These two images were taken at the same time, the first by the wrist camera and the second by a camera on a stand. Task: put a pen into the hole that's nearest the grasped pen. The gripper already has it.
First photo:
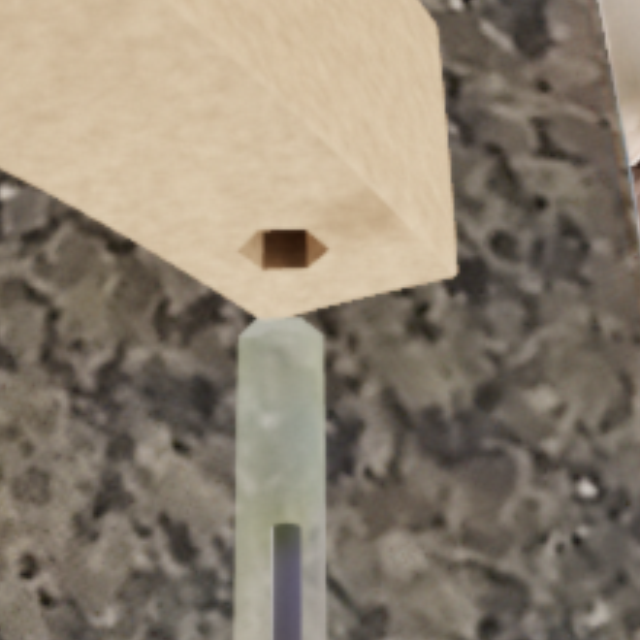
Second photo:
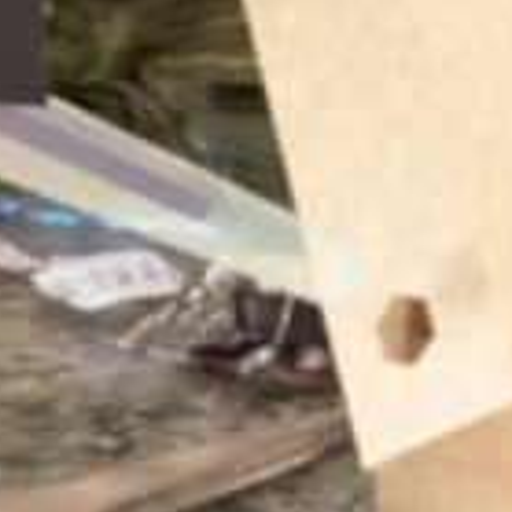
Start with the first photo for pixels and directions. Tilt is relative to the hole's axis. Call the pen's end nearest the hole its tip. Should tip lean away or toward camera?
toward

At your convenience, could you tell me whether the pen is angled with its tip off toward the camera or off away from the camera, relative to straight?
Away

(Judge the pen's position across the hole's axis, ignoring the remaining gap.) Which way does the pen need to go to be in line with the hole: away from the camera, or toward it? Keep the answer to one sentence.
It needs to go away from the camera.
